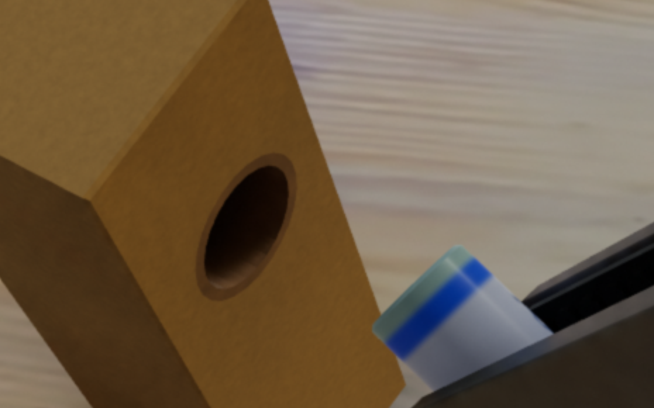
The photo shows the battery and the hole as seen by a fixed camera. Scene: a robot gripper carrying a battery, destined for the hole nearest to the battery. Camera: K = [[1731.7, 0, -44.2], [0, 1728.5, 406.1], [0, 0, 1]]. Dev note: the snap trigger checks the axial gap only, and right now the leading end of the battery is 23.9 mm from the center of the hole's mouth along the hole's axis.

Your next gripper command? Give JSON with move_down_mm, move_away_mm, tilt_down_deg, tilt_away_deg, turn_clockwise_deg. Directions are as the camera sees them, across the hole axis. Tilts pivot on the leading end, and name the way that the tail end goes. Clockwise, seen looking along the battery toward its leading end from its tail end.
{"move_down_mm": 2.5, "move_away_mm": 2.5, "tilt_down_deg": -18, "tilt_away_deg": -21, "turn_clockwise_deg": 0}
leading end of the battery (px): [413, 285]
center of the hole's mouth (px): [247, 228]
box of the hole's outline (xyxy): [204, 165, 288, 288]
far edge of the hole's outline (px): [274, 241]
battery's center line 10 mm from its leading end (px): [476, 347]
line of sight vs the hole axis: 62 deg
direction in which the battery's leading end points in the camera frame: [-0.68, -0.71, 0.16]
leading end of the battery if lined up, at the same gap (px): [410, 308]
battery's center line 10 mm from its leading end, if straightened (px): [489, 322]
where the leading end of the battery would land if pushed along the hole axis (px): [247, 205]
